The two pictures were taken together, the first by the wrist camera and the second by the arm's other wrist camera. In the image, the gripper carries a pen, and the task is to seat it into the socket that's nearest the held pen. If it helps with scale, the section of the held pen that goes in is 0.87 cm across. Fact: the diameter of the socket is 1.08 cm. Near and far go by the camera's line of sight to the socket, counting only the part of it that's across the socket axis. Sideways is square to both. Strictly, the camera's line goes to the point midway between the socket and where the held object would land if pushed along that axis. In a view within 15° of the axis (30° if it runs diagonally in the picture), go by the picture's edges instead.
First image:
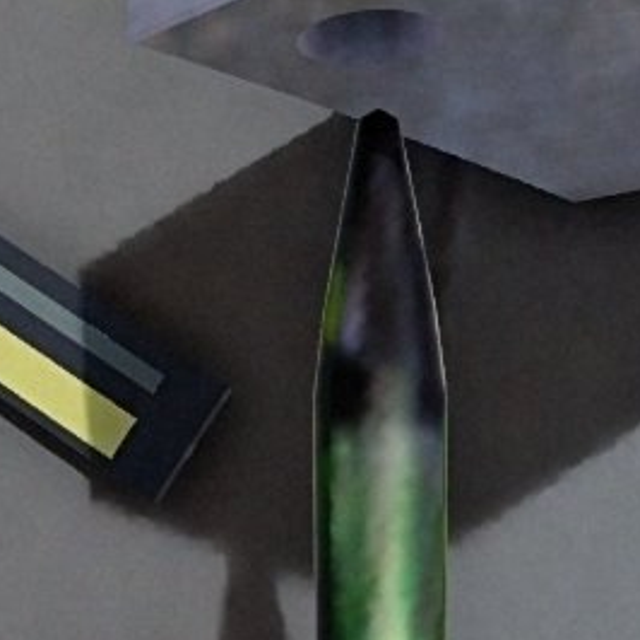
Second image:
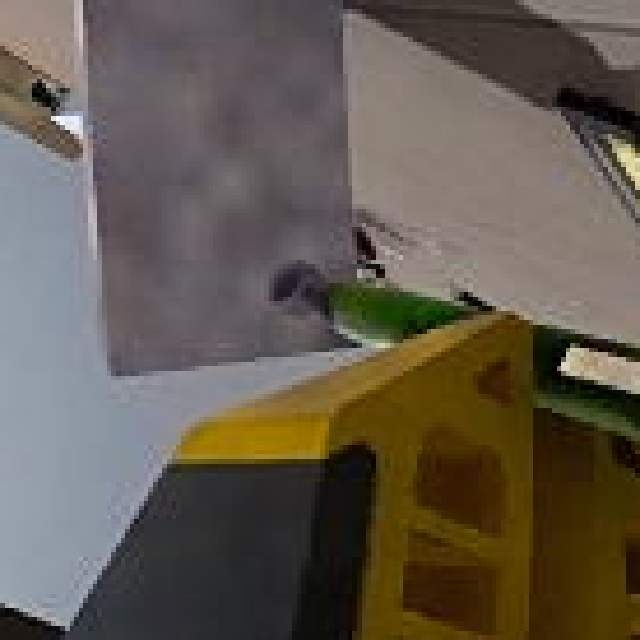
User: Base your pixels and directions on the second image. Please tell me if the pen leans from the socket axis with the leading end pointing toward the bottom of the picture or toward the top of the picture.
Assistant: down

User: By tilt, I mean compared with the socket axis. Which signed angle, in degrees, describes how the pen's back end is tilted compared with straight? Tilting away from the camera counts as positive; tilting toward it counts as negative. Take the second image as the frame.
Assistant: +4°

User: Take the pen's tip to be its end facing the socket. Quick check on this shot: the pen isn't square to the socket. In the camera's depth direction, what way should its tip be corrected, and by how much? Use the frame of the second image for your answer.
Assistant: Away from the camera, 4°
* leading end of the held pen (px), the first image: (378, 106)
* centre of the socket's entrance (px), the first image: (370, 38)
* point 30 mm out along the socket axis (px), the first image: (404, 446)
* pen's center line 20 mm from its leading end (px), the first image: (380, 381)
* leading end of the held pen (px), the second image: (305, 292)
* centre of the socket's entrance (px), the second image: (298, 289)
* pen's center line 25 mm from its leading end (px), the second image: (363, 310)
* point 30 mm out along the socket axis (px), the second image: (347, 319)
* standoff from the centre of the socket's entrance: 5.3 mm
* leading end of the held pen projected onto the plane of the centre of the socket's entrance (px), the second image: (298, 288)
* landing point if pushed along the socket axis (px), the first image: (372, 40)

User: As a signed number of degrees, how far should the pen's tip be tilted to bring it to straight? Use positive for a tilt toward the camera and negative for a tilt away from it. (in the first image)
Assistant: -5°
